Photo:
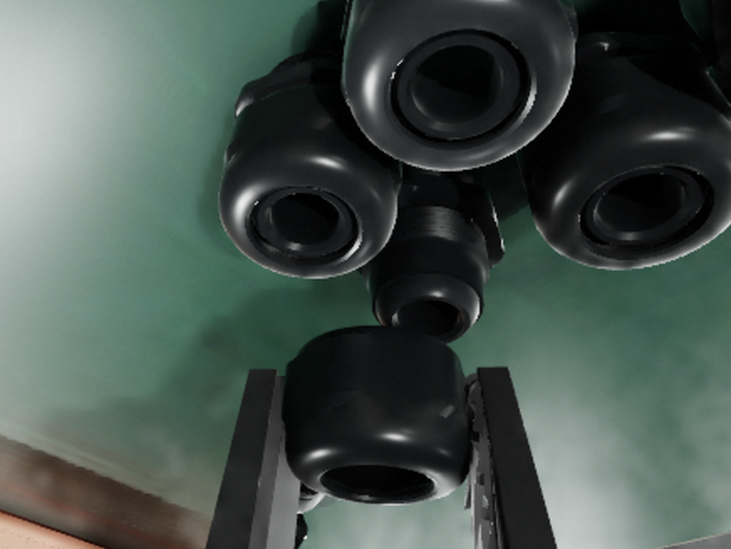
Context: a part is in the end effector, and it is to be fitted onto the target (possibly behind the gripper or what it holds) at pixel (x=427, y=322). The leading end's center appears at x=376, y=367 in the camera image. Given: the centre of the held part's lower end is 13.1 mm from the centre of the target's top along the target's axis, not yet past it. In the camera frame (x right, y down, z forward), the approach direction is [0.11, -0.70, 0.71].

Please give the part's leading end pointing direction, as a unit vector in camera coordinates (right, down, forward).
[0.08, -0.77, 0.63]
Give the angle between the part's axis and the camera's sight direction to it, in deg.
63
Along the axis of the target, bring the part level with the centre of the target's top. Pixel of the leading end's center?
x=376, y=321
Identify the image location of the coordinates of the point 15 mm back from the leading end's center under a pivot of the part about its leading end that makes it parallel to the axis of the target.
x=375, y=427
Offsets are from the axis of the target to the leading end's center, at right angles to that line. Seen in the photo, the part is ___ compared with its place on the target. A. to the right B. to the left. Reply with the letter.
B
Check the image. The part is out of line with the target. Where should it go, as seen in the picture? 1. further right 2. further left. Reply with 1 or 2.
1
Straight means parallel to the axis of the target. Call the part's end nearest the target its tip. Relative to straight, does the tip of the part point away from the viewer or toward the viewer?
toward
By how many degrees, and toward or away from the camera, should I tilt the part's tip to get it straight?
6 degrees, away from the camera.
